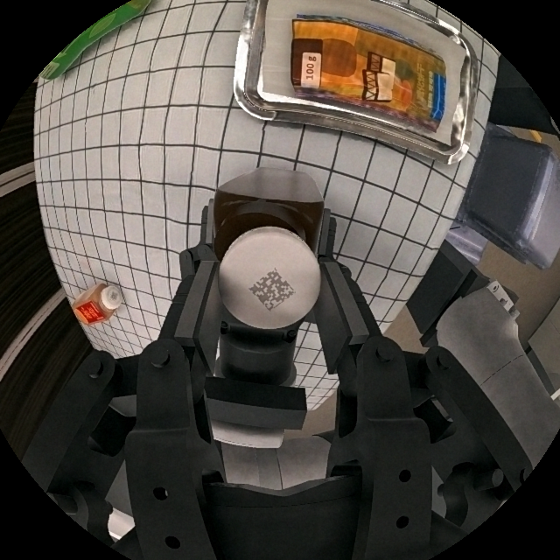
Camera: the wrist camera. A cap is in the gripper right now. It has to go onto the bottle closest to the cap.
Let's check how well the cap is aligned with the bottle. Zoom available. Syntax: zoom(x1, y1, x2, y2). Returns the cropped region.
zoom(170, 190, 350, 370)
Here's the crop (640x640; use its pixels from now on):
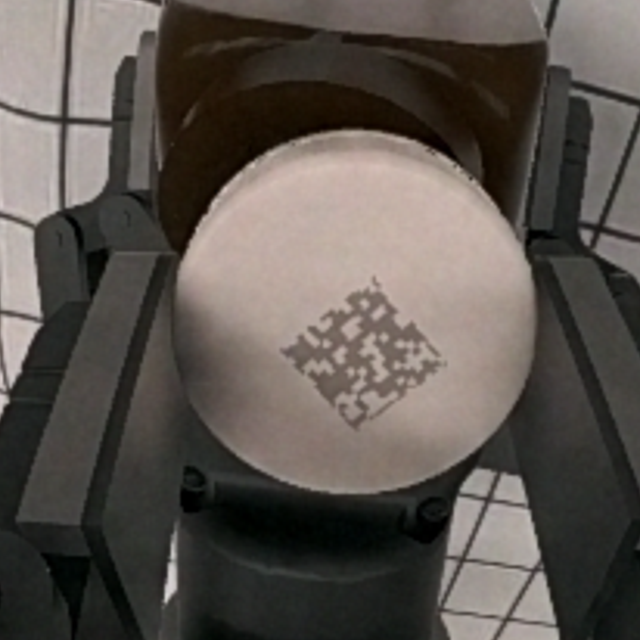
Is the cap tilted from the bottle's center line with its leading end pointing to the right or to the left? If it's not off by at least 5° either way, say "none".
none
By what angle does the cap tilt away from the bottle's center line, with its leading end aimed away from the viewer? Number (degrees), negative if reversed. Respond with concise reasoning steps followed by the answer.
If it were straight, the cap would be seen about 34° from end-on
It's seen about 19° from end-on
Its tail end leans 34 - 19 = 15° toward the viewer, so its leading end points away from the viewer
Final answer: 15
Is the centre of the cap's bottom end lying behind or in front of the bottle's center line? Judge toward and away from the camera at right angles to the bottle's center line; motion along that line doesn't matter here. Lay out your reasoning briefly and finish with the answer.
Leading end at (352, 297), bottle at (311, 265)
Gap along the axis ≈ 7.1 mm
Pushed straight on, it lands at (358, 265)
Its miss has a component of 10.1 px toward the viewer
Scale that way ≈ 6.88 px/mm
Offset = 10.1 / 6.88 = 1.5 mm
Final answer: In front
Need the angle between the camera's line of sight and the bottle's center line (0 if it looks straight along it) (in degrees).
32°
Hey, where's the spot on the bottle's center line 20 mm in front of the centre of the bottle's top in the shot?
(282, 365)
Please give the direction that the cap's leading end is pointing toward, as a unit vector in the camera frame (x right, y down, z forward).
[-0.07, -0.35, 0.93]
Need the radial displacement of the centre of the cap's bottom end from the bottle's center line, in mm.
5.9 mm
